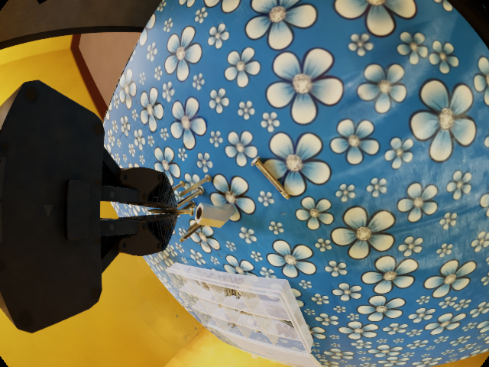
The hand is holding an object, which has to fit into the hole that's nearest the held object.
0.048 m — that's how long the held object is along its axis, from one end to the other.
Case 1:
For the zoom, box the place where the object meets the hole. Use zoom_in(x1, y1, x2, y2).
zoom_in(140, 170, 240, 270)
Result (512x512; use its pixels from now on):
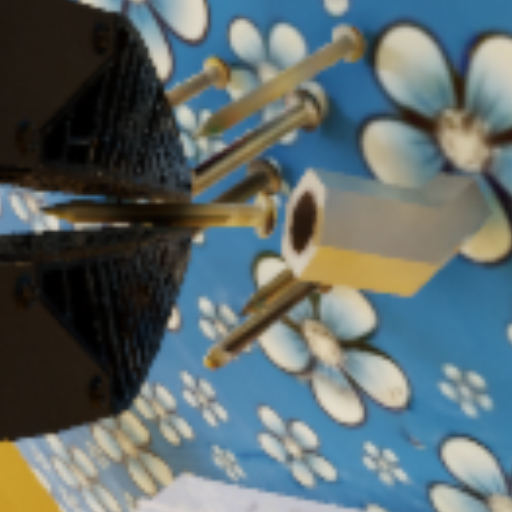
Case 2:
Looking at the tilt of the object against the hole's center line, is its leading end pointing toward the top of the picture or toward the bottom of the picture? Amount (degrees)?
9° up
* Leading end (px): (273,215)
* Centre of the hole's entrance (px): (302,222)
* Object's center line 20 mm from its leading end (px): (179,214)
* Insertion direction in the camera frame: [0.81, 0.23, 0.54]
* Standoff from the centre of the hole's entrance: 7.8 mm
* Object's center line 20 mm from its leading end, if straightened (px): (181,197)
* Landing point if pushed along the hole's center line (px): (308,222)
